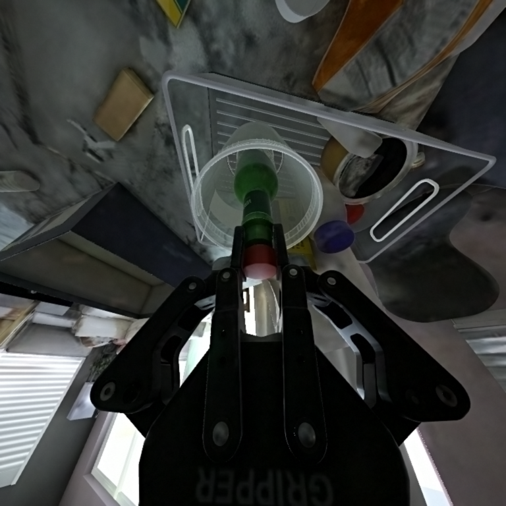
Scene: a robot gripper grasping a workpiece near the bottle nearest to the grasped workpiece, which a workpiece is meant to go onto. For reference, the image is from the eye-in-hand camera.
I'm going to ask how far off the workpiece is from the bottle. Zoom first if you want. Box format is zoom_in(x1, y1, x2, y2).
zoom_in(200, 190, 300, 290)
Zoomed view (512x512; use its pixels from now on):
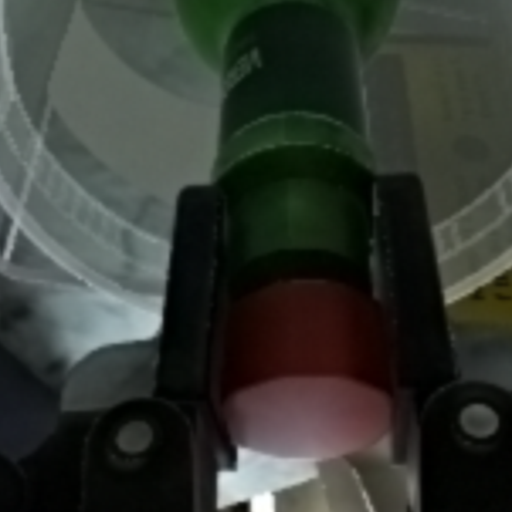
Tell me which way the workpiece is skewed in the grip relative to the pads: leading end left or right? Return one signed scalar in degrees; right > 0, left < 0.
-0.1
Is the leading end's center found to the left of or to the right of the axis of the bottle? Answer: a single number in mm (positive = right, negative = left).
0.7
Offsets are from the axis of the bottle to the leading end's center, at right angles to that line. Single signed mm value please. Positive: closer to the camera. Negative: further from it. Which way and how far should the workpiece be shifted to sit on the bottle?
3.7
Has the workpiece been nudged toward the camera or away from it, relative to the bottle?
Away from it
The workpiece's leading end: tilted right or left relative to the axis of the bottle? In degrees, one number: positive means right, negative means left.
0.0
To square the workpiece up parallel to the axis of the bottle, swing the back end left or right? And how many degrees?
0.0°
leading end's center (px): (305, 331)
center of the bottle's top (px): (299, 298)
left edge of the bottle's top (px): (224, 301)
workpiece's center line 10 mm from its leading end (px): (307, 392)
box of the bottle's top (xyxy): [225, 247, 372, 343]
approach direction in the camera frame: [0.00, -0.78, 0.62]
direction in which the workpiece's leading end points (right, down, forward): [0.00, -0.80, 0.60]
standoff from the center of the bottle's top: 2.8 mm
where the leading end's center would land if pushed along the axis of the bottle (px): (304, 315)
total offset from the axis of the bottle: 3.8 mm
